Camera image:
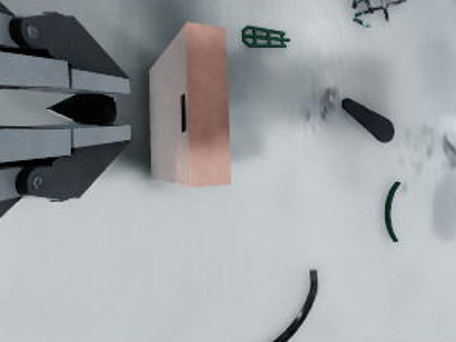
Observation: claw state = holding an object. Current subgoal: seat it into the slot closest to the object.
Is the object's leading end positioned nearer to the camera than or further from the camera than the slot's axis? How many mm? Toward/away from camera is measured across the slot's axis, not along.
Unclear from this view: probably between 2 mm nearer and 10 mm further. A closer look or another angle would help.
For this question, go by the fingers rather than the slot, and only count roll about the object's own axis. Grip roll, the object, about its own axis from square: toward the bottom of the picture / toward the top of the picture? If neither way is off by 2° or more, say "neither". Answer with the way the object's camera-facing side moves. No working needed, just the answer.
Up
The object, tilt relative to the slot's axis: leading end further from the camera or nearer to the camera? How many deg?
Nearer, 14.2°
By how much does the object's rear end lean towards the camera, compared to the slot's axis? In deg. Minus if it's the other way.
-14.2
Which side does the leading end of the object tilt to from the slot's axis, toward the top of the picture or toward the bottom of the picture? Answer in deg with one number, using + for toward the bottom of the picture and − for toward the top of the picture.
0.5
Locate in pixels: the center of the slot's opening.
(183, 113)
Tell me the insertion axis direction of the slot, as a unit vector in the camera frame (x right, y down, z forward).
[0.86, -0.01, 0.50]
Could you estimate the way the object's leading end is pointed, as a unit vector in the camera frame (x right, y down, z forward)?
[0.96, 0.01, 0.27]
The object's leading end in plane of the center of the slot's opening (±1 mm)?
No
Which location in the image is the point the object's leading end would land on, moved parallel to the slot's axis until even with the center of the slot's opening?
(181, 112)
